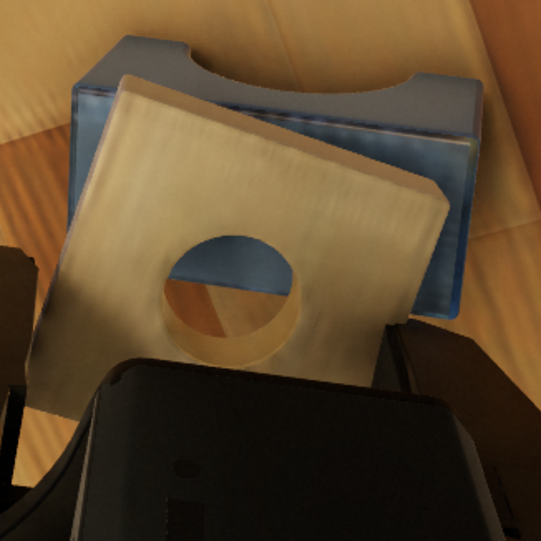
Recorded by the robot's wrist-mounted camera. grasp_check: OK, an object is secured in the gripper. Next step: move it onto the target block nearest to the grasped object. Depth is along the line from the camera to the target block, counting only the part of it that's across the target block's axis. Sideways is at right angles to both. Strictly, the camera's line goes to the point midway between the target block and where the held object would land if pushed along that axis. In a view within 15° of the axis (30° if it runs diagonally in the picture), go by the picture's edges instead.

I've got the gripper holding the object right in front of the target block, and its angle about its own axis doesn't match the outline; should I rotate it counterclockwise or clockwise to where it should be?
Rotate it 15° counterclockwise.
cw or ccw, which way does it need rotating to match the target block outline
ccw
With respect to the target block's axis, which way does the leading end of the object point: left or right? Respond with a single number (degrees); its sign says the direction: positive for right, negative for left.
-11
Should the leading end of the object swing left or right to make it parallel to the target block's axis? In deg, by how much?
Right, 11°
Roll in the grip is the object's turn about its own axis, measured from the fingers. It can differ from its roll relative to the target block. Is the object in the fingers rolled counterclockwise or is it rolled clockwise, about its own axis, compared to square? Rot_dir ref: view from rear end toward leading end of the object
Clockwise
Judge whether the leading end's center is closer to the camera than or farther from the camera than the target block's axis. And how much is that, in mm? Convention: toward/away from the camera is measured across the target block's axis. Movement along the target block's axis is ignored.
0 mm
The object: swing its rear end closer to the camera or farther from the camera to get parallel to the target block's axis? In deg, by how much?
Farther, 11°
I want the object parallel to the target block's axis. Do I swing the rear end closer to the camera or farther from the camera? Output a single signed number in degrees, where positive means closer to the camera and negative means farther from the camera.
-11
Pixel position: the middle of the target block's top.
x=264, y=204
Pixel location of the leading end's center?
x=230, y=272
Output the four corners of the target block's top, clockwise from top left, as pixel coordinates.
x=68, y=82, x=482, y=136, x=458, y=326, x=62, y=267
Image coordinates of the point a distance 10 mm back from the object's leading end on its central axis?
x=234, y=299
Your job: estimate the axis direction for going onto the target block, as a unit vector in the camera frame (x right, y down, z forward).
[0.15, -0.26, 0.95]
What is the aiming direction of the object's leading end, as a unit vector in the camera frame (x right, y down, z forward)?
[-0.10, -0.16, 0.98]
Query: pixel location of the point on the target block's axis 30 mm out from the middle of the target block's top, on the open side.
x=221, y=295
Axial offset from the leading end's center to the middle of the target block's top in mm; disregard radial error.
23 mm
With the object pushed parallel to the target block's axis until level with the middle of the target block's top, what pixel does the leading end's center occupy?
x=261, y=206
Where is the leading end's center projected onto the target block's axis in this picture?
x=233, y=270
